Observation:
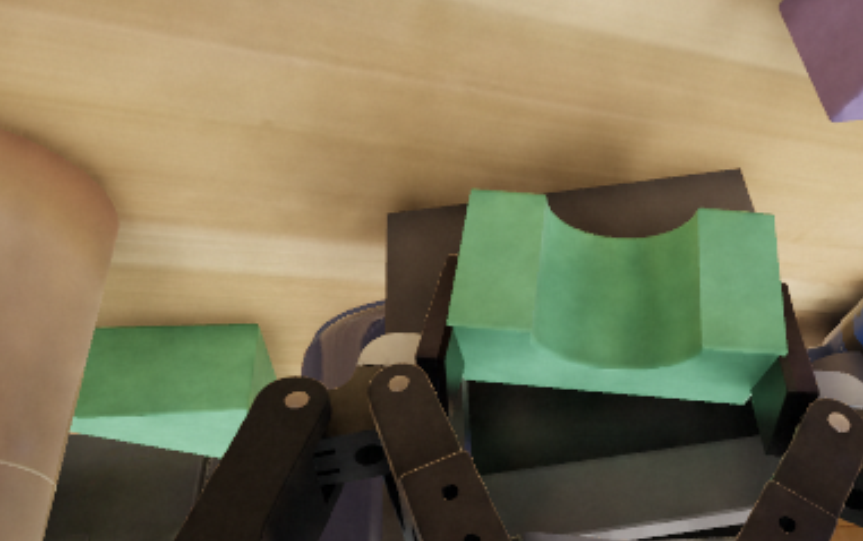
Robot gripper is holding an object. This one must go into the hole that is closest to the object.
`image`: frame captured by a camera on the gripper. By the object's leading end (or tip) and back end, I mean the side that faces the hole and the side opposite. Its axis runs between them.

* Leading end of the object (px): x=606, y=327
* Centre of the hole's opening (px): x=607, y=377
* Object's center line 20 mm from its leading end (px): x=612, y=295
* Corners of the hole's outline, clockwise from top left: x=459, y=326, x=729, y=290, x=772, y=433, x=466, y=477
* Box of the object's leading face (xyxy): [461, 256, 745, 405]
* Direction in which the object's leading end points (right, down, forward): [-0.03, 0.53, 0.85]
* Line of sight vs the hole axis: 21 deg
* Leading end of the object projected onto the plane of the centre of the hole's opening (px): x=605, y=335

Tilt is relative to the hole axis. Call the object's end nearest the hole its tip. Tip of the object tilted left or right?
Left

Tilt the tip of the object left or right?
Right

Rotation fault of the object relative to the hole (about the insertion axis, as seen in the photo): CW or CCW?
CW

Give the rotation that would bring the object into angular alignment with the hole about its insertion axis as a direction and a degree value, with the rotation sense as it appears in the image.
anticlockwise 12 deg

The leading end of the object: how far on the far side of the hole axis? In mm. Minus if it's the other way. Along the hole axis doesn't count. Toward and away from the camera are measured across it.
+12.0

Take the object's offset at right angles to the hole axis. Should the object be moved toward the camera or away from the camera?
toward the camera
